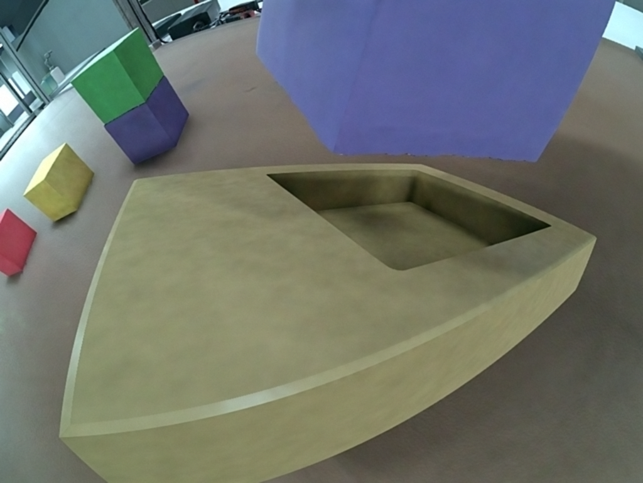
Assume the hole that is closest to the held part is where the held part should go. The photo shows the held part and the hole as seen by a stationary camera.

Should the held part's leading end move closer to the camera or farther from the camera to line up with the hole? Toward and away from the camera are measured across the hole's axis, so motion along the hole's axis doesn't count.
farther
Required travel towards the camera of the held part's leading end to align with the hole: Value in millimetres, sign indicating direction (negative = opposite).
-3.5
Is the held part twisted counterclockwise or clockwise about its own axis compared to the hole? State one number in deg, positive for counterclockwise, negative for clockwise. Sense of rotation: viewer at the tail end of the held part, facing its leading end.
-3
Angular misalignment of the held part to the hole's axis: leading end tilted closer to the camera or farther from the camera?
farther
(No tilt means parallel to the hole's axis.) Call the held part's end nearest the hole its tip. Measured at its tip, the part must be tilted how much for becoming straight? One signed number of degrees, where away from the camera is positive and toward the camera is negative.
-19°
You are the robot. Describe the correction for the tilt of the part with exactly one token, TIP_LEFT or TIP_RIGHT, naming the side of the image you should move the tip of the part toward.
TIP_RIGHT
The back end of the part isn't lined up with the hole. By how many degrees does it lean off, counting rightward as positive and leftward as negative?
+13°
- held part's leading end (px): [394, 95]
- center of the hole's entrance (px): [411, 195]
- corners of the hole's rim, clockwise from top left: [264, 174], [415, 169], [552, 226], [394, 273]
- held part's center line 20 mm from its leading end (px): [418, 22]
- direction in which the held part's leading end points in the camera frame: [-0.19, 0.67, 0.72]
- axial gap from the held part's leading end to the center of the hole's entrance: 26.4 mm
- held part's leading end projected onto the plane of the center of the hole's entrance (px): [382, 194]
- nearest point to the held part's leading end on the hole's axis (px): [424, 100]
